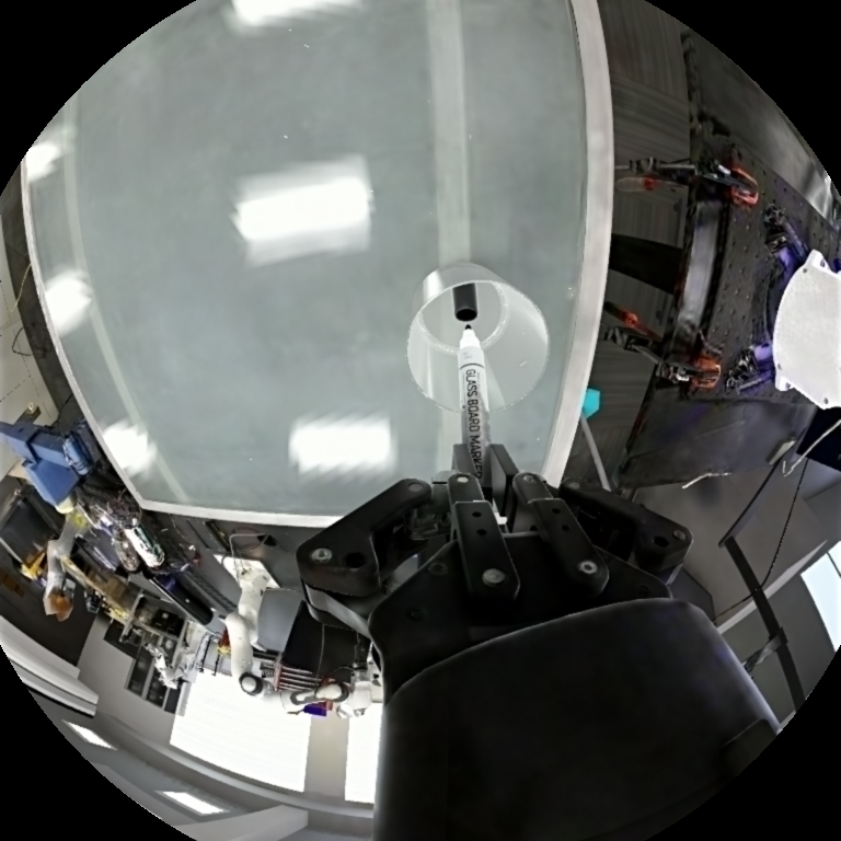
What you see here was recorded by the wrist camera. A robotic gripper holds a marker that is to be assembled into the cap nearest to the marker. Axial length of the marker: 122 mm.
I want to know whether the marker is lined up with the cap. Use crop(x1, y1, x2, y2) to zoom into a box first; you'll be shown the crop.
crop(400, 270, 510, 380)
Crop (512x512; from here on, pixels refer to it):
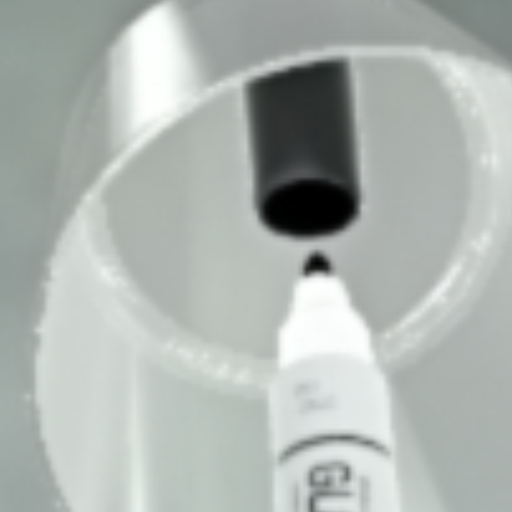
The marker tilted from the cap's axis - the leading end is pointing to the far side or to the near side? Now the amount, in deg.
6 degrees to the far side
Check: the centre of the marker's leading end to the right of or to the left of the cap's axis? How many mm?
0.5 mm right
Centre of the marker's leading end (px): (316, 254)
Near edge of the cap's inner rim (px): (306, 179)
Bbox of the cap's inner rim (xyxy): [262, 178, 355, 235]
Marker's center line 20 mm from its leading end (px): (326, 364)
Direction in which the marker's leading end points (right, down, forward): [0.02, -0.90, 0.43]
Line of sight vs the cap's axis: 53 degrees
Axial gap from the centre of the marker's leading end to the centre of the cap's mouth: 7.2 mm
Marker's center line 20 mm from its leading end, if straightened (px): (325, 373)
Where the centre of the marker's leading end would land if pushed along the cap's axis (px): (312, 214)
